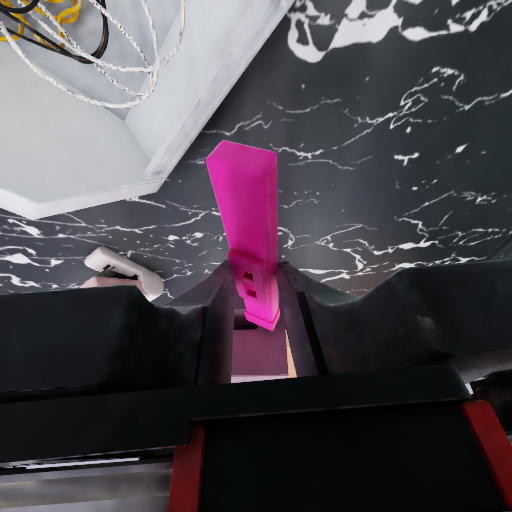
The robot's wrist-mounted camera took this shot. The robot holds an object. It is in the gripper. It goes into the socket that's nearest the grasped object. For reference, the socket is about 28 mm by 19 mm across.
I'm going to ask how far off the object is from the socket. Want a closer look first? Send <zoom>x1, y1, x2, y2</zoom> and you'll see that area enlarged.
<zoom>210, 250, 330, 370</zoom>
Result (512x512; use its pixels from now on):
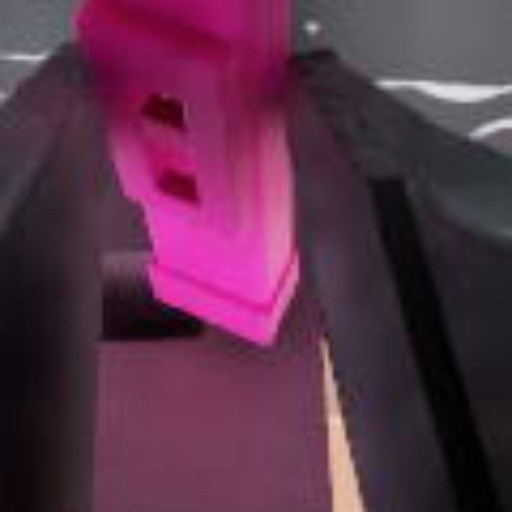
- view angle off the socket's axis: 27°
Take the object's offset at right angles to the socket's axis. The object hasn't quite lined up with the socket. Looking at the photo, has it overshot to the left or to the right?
It has overshot to the right.
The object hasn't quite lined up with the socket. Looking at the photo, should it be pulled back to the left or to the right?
It should be pulled back to the left.
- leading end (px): (226, 288)
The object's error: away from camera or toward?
Toward the camera.
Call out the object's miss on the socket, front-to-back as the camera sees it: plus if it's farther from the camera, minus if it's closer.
-7 mm
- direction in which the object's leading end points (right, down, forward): [0.07, 0.54, 0.84]
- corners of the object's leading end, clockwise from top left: (186, 230), (299, 278), (268, 349), (152, 298)
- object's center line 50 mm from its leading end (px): (210, 174)
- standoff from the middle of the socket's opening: 8 mm
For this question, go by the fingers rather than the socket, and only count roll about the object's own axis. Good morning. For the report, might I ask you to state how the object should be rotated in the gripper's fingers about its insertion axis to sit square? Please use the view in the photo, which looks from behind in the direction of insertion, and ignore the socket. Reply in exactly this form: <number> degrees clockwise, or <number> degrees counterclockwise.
29 degrees counterclockwise
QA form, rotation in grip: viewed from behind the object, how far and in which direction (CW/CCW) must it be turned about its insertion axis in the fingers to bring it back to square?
29° CCW
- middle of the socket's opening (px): (133, 295)
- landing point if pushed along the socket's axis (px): (229, 305)
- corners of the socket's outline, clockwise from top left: (68, 254), (204, 249), (203, 338), (60, 343)
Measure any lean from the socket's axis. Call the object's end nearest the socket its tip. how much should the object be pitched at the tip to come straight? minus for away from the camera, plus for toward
+6°
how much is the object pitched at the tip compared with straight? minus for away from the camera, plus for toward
-6°
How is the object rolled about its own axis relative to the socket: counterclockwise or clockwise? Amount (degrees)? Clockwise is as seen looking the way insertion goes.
clockwise, 25°
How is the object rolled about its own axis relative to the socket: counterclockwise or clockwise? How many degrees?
clockwise, 25°
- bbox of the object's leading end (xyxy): [152, 230, 299, 349]
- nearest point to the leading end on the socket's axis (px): (128, 277)
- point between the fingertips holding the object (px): (188, 30)
